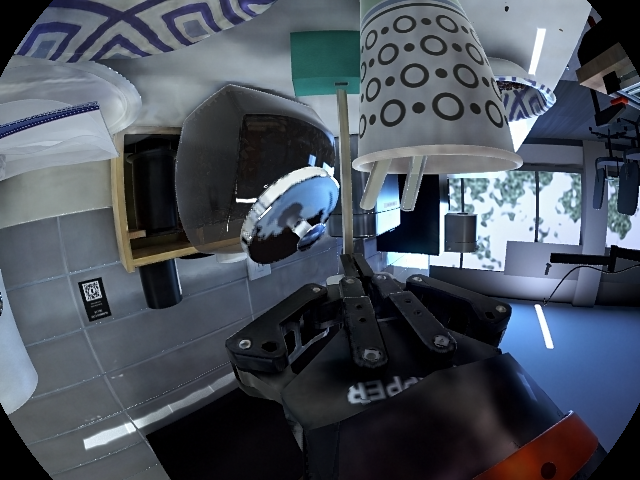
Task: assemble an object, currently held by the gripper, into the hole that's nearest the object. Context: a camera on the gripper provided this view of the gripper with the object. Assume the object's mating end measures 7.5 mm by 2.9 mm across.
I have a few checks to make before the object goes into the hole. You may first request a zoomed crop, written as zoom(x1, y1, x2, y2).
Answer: zoom(280, 60, 380, 160)
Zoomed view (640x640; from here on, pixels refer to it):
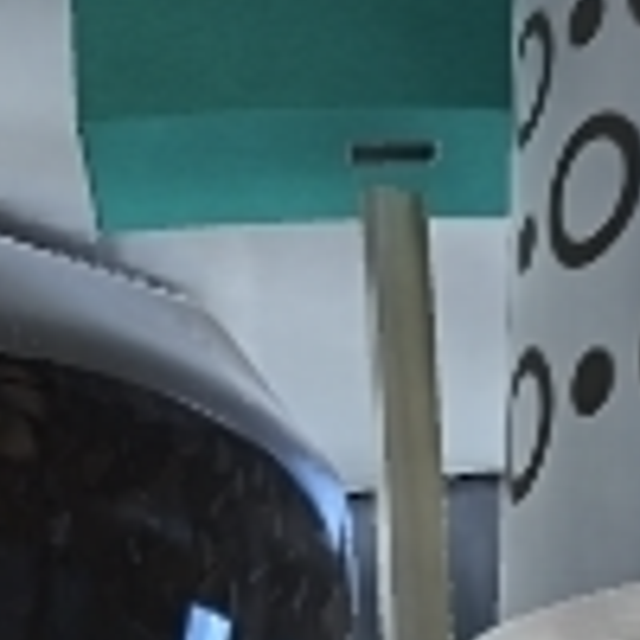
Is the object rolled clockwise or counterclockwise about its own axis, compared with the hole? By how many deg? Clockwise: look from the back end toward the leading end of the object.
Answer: Can't tell exactly from this view: somewhere between 30° clockwise and 15° counterclockwise. I'd look again from closer, or from another side.
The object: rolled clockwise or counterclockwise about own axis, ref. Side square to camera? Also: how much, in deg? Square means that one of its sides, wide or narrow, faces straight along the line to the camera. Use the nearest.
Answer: Hard to tell from this view: probably between 53° clockwise and 8° clockwise. I'd look again from closer, or from another side.
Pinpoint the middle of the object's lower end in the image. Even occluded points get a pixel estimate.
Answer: (393, 194)
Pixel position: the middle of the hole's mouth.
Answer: (392, 153)
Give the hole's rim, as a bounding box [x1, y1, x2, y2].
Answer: [348, 143, 437, 163]
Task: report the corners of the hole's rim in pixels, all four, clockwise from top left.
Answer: (351, 144), (437, 143), (432, 162), (348, 163)
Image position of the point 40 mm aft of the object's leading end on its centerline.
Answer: (413, 521)
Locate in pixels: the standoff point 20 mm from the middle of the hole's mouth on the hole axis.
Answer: (407, 306)
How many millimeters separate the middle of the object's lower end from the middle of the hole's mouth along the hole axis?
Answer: 6.9 mm
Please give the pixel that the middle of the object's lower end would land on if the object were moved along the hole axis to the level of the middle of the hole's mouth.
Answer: (388, 142)
